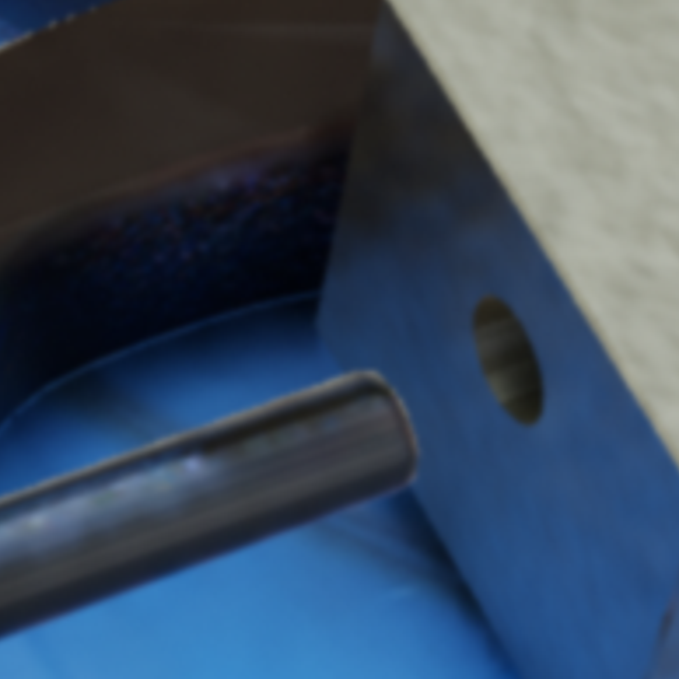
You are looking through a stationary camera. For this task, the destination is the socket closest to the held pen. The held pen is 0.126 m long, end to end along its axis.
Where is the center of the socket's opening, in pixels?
(508, 361)

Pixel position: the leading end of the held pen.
(400, 425)

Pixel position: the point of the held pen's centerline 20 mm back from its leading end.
(177, 505)

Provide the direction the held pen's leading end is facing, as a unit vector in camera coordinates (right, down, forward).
[0.90, -0.34, 0.26]

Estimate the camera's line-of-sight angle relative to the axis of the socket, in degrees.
68

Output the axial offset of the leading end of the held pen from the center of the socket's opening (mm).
14

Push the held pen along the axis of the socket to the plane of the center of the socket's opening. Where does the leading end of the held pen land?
(548, 372)

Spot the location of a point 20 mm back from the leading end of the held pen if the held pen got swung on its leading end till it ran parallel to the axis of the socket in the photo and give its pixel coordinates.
(184, 502)

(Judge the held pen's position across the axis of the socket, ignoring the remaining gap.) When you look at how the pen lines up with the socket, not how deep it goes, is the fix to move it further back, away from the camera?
Yes

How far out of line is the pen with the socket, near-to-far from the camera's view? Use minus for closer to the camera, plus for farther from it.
-8 mm

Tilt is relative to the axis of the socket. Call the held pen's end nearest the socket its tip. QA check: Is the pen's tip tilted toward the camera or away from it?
The tip is tilted 7° toward the camera.

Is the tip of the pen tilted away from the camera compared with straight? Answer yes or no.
no

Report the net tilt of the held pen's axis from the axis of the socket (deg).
7

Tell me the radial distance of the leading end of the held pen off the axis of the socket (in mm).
8
